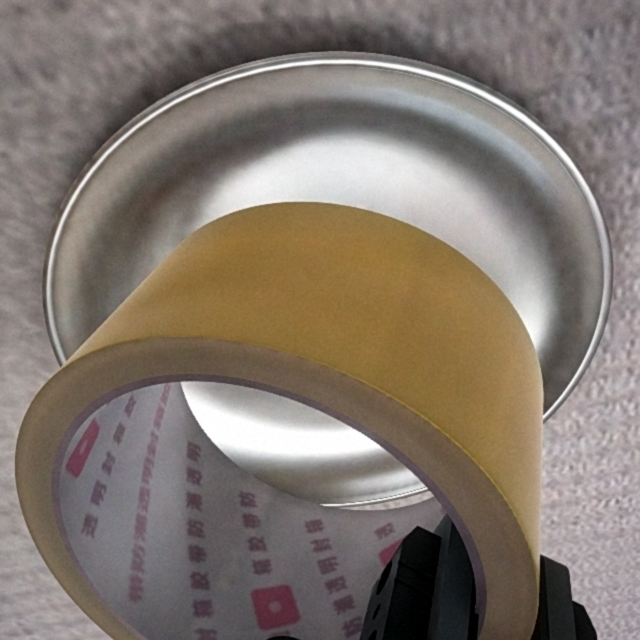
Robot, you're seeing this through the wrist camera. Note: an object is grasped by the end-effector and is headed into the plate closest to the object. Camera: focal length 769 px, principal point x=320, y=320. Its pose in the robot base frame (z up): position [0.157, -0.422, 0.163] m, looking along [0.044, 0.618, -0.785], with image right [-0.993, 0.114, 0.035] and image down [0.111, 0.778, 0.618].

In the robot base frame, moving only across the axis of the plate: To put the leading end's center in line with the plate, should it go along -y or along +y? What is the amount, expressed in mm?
1.3 mm +y
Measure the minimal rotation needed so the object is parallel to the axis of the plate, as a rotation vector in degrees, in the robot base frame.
[-9, -16, 0]
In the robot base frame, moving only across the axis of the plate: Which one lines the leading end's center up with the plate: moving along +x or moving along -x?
-x
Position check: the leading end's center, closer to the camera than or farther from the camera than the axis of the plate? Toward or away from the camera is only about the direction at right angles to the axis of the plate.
closer
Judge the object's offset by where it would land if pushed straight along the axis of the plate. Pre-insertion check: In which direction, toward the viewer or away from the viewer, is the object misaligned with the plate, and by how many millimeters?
Toward the viewer, 1.2 mm
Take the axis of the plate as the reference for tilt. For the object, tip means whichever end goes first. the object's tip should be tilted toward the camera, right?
yes
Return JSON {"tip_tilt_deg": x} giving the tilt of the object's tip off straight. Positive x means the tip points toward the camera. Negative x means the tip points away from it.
{"tip_tilt_deg": -8}
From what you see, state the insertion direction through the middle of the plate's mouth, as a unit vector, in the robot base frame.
[0.00, 0.00, -1.00]
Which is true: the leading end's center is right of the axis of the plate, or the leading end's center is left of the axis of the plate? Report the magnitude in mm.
0.9 mm left
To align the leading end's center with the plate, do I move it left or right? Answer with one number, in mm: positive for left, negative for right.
-0.9
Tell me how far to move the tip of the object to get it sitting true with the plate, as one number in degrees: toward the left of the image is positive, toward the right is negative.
16°
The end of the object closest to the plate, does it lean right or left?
It leans right.
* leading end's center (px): x=330, y=386
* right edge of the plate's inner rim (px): x=598, y=314
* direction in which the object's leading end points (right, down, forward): [0.25, -0.50, 0.83]
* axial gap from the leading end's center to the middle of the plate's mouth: 20.8 mm
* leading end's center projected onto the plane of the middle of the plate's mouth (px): x=326, y=329
